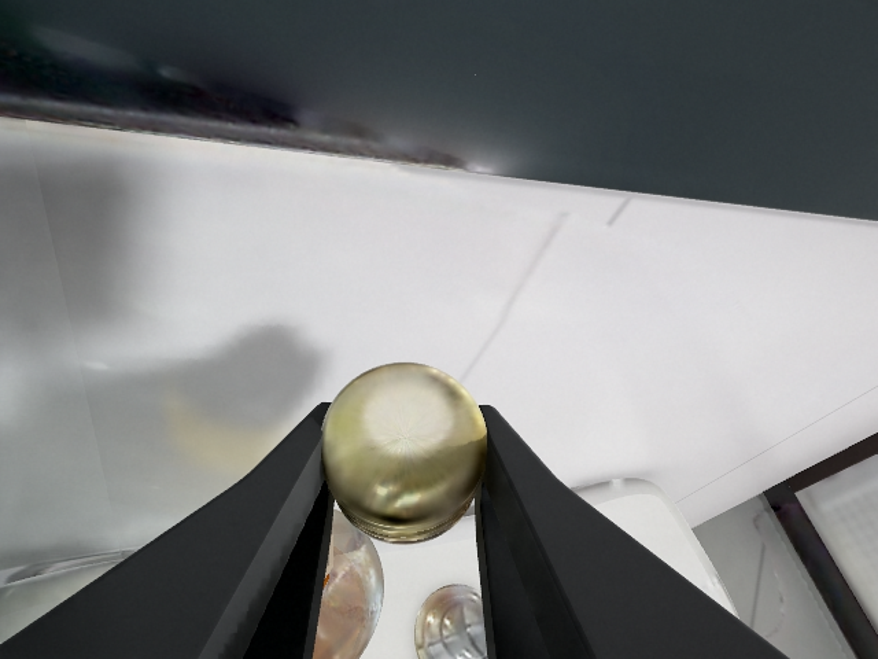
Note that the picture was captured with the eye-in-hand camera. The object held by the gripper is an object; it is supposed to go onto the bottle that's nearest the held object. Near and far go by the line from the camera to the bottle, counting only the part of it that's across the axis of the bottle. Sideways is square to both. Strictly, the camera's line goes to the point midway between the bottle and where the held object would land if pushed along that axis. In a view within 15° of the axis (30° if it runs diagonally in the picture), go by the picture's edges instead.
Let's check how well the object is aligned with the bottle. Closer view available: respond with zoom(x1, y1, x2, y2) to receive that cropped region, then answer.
zoom(180, 209, 630, 659)
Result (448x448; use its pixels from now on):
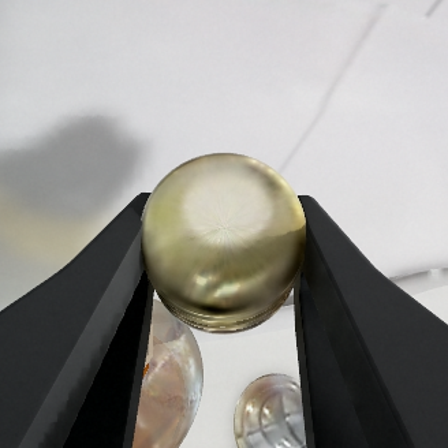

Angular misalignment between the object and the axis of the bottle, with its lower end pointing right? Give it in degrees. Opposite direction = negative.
9

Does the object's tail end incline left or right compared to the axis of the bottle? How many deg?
9° left

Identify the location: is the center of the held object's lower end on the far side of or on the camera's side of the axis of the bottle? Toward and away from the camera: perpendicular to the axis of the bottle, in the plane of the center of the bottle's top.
camera's side

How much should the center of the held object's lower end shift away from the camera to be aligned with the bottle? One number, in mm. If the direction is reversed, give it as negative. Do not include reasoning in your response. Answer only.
3.1

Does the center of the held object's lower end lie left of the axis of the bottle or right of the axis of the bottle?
right

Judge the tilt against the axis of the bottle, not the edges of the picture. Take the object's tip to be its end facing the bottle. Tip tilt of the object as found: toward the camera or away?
As found, the tip is tilted 17° away from the camera.

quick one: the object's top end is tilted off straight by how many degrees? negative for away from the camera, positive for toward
+17°

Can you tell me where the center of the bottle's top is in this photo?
[117, 341]

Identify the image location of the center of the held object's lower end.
[224, 256]

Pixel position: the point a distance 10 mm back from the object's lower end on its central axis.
[225, 243]

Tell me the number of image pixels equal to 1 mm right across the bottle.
3.3

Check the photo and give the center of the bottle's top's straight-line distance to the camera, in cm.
19.4 cm

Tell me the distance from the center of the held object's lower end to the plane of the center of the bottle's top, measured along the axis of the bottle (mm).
83.0

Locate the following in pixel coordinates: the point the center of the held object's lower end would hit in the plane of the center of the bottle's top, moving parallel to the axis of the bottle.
[143, 370]
